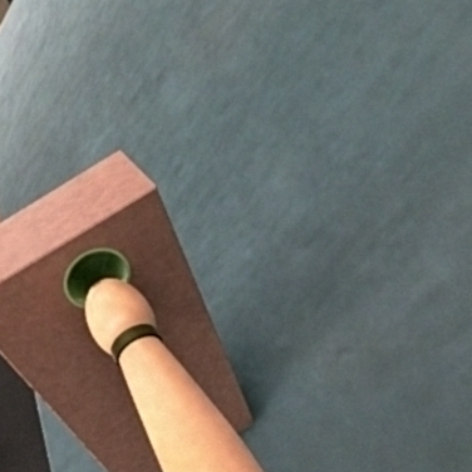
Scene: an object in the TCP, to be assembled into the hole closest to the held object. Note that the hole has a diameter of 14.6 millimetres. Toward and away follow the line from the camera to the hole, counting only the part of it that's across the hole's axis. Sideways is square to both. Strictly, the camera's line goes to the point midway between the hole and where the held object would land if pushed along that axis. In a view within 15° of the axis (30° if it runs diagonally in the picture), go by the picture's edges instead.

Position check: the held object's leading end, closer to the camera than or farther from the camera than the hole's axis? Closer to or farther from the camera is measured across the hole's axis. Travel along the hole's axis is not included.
farther
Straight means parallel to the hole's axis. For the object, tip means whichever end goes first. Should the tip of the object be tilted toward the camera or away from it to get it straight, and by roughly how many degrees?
Away from the camera, 12.7°
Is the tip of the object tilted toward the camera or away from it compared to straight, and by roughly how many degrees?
Toward the camera, 12.7°
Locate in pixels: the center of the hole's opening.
[97, 279]
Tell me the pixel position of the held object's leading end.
[101, 286]
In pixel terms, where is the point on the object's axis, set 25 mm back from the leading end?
[148, 367]
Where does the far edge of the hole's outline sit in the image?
[110, 301]
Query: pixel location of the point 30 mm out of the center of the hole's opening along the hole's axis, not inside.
[146, 360]
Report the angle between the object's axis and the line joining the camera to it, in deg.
49.3
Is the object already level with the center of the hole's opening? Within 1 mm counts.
yes
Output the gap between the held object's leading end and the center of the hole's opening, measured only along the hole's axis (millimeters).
0.6
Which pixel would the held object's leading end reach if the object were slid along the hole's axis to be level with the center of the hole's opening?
[100, 285]
